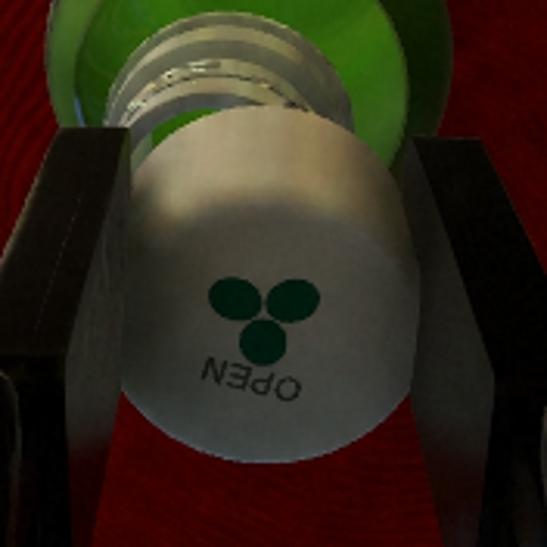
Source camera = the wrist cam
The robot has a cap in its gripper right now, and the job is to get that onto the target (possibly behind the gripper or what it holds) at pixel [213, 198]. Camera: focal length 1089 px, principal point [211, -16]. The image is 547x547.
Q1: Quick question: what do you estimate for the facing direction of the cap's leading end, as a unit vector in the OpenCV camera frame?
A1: [0.04, -0.30, 0.95]
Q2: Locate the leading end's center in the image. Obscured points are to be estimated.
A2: [262, 233]
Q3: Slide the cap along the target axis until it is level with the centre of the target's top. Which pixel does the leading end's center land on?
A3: [265, 203]
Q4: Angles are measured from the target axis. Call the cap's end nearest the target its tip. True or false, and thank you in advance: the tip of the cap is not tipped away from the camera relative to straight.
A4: True
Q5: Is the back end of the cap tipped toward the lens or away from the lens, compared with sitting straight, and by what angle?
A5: Away from the lens, 5.0°
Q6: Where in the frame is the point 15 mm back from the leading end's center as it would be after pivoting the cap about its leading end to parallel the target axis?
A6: [254, 304]
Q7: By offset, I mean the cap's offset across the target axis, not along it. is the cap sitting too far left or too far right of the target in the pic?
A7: too far right
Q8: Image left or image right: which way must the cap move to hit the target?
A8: Image left
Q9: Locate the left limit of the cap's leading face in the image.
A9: [120, 212]
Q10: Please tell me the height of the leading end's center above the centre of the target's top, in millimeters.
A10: 8 mm
